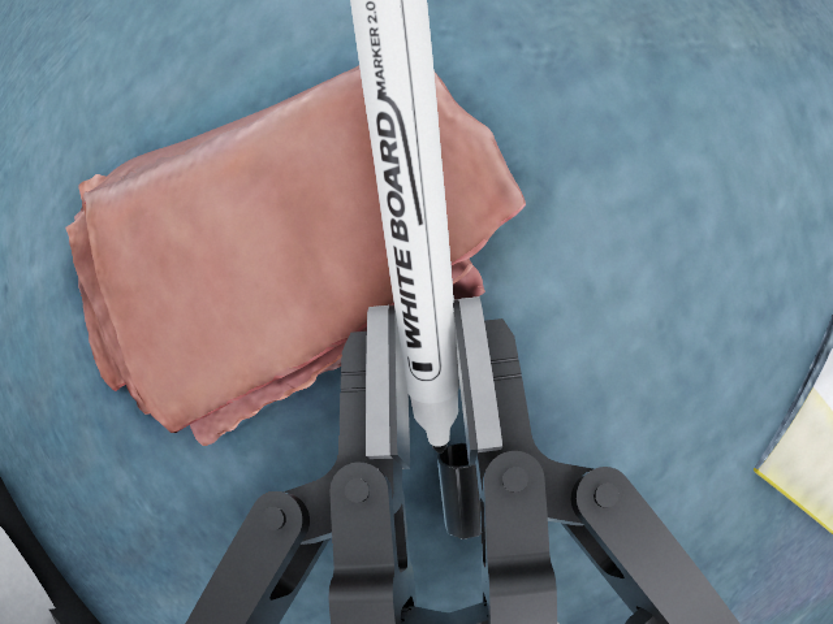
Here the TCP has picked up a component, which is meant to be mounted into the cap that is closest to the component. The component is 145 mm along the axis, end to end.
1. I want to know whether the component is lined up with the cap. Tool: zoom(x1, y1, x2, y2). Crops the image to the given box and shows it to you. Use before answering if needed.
zoom(350, 360, 520, 530)
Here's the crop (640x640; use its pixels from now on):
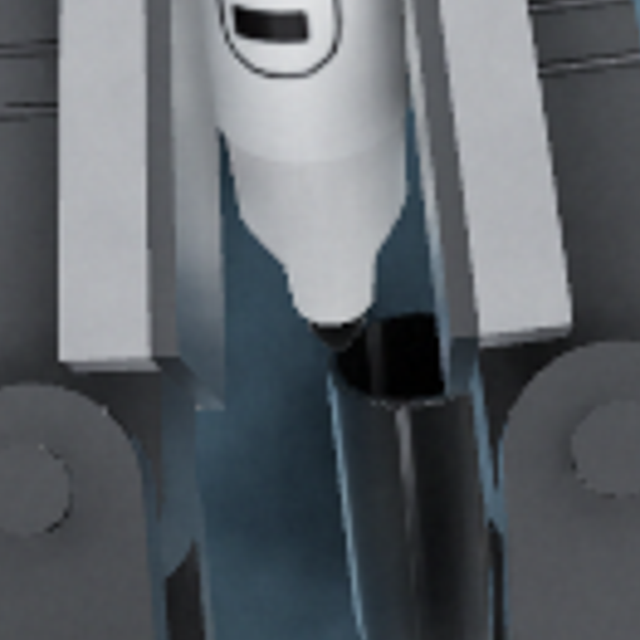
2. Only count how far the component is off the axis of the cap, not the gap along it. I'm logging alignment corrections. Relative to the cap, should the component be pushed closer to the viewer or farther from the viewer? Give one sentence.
It should be pushed farther from the viewer.
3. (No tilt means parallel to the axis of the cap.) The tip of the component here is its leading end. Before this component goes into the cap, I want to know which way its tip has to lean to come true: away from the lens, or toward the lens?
Toward the lens
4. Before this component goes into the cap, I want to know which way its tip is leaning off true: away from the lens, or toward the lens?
Away from the lens
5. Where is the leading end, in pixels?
(338, 345)
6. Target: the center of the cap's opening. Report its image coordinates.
(413, 354)
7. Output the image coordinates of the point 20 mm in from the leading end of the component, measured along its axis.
(319, 165)
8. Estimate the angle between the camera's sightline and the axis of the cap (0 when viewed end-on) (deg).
56.6
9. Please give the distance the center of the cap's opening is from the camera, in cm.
13.4 cm
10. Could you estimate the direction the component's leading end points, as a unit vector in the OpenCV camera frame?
[0.11, 0.88, 0.46]
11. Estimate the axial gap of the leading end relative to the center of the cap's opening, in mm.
3.1
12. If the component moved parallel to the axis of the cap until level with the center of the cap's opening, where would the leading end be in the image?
(342, 375)
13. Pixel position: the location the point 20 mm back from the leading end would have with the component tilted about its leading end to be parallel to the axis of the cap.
(312, 130)
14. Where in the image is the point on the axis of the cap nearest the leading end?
(410, 324)
